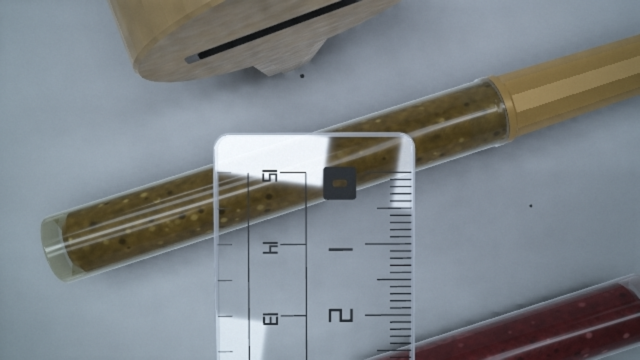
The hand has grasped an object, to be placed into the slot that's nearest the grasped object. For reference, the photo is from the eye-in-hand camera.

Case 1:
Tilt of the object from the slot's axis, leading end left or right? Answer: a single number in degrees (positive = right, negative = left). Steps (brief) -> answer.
Leading end at [314, 132]
20 mm back along its center line: [314, 274]
If it were straight, that would be at [365, 265]
The difference has a component of 50.4 px left
At about 7.1 px/mm, that's 50.4 / 7.1 = 7.1 mm
Its back end leans asin(7.1 / 20) = 21° that way, so its leading end points right
So: 21

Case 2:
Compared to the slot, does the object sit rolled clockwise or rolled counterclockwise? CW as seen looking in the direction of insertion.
Counterclockwise

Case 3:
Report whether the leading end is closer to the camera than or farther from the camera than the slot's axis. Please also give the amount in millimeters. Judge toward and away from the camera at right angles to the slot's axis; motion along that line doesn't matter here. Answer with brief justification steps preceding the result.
Leading end at [314, 132], slot at [295, 21]
Gap along the axis ≈ 17.2 mm
Pushed straight in, it lands at [270, 16]
Its miss has a component of 13.1 px closer to the camera
Scale that way ≈ 1.58 px/mm
Offset = 13.1 / 1.58 = 8.3 mm
So: 8.3 mm closer

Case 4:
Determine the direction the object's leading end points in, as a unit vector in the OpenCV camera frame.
[0.00, -1.00, -0.03]

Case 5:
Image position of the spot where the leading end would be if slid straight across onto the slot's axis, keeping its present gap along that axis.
[335, 127]

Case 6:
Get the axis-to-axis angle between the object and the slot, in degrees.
21
